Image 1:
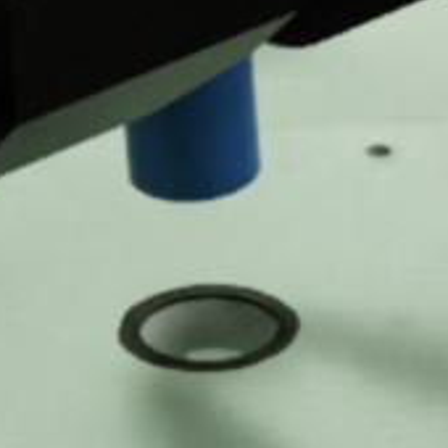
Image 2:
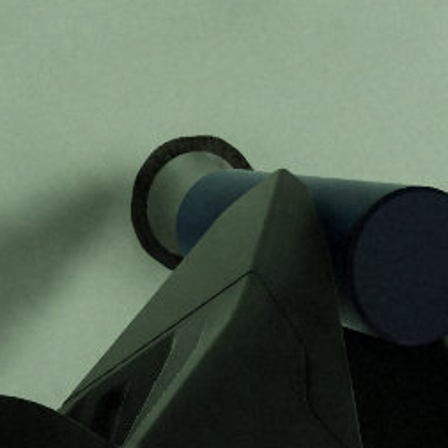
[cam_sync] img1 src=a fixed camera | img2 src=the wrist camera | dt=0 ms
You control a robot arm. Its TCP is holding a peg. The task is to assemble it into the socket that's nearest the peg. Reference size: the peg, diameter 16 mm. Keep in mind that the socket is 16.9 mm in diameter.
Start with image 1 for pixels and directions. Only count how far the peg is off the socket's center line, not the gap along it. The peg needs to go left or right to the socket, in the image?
Right
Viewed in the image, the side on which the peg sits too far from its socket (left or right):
Left
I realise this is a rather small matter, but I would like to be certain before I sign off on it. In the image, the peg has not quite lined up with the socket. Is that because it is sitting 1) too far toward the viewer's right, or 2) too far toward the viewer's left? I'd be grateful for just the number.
2
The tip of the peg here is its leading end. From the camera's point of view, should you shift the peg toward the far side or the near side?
The far side
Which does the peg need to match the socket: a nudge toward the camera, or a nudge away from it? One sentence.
It needs a nudge away from the camera.
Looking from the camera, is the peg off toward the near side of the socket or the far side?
Near side
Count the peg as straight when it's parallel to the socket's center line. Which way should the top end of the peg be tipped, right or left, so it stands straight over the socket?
It should be tipped right.
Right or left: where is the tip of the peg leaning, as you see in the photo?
right
